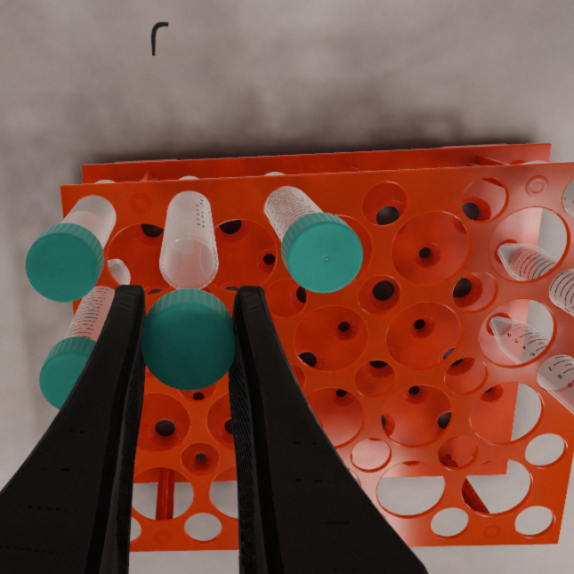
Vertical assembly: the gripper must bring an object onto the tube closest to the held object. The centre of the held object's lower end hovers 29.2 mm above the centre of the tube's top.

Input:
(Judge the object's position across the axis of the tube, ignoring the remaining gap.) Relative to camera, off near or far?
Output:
Far
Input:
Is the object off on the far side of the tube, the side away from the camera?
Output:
Yes
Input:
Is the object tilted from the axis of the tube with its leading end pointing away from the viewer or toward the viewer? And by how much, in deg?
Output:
Away, 3°
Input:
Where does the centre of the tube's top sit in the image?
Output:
[188, 263]
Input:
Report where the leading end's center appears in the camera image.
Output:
[188, 330]
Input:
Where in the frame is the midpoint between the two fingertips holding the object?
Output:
[189, 306]
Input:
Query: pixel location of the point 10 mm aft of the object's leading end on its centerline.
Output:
[188, 347]
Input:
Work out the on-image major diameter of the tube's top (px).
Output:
60 px
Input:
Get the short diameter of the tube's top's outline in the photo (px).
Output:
56 px
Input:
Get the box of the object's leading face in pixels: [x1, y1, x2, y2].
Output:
[143, 287, 234, 372]
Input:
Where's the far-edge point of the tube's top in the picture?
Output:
[188, 291]
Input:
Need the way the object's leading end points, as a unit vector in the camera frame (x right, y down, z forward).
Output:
[0.04, -0.24, 0.97]
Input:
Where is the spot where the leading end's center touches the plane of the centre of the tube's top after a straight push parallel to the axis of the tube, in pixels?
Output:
[189, 287]
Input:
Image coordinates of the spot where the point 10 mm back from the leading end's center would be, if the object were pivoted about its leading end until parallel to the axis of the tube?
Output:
[188, 349]
